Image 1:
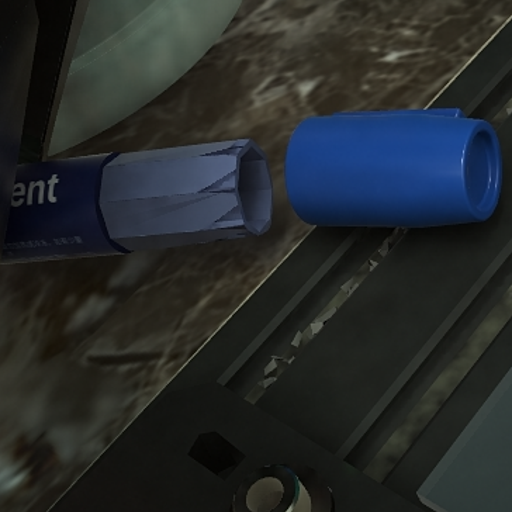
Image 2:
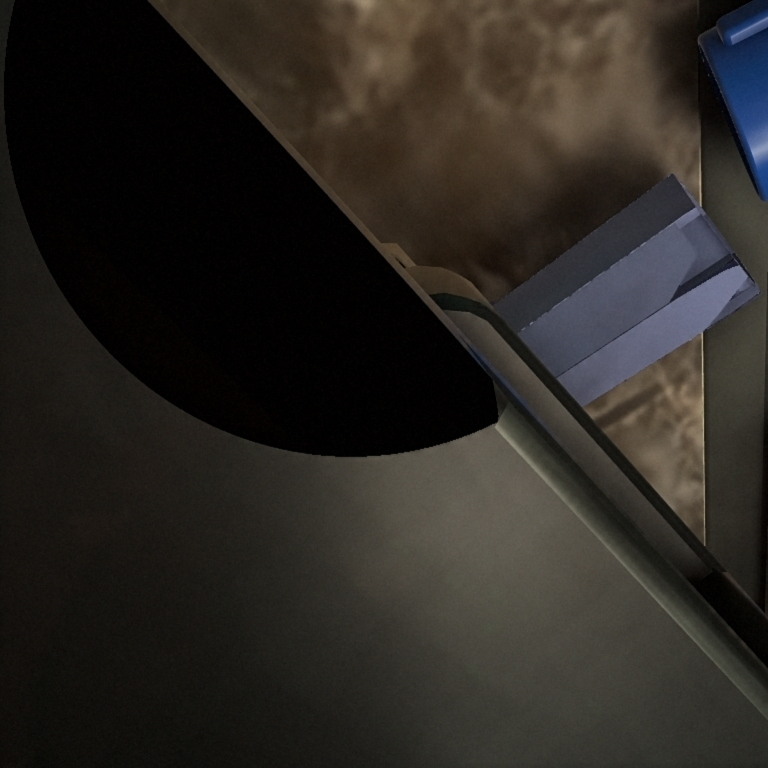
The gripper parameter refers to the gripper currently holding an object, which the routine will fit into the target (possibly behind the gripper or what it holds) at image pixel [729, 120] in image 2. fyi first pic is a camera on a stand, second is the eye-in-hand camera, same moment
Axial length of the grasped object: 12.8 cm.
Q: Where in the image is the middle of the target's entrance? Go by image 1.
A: (313, 171)
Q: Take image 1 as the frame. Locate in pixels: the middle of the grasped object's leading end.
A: (255, 188)
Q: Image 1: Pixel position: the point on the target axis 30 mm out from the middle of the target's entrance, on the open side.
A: (189, 171)
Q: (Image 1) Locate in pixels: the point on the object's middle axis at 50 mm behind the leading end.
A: (26, 212)
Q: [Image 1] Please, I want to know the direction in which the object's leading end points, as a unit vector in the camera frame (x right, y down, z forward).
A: [0.95, -0.09, -0.31]
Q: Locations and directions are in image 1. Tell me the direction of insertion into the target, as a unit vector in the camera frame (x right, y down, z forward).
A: [0.87, 0.02, -0.50]
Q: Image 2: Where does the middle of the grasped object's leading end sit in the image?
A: (718, 232)
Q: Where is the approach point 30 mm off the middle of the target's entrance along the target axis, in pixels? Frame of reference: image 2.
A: (500, 228)
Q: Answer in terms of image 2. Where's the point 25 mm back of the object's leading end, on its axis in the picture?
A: (547, 348)
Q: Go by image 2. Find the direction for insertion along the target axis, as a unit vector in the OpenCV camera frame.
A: [0.83, -0.33, -0.44]
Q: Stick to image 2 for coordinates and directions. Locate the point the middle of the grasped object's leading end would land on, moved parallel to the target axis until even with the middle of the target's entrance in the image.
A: (766, 212)
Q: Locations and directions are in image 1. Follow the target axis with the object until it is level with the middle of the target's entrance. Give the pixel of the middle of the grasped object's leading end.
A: (280, 188)
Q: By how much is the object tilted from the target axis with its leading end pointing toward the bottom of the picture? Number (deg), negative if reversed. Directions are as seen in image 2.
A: -13
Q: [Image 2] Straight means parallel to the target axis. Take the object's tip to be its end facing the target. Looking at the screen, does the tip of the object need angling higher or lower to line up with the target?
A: Lower
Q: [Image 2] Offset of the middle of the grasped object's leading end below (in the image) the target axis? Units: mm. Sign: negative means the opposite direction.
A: +12
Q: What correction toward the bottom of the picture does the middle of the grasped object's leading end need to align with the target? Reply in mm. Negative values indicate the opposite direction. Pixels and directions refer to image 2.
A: -12
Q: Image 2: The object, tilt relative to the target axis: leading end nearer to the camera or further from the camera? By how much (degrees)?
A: 0°
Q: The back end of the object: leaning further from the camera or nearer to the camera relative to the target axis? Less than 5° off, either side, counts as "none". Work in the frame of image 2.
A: none
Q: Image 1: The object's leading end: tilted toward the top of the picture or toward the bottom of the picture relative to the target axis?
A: up
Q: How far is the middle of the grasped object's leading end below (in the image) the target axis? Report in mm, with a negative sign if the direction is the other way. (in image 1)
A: +3
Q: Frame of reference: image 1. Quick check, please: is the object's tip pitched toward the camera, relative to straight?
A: No
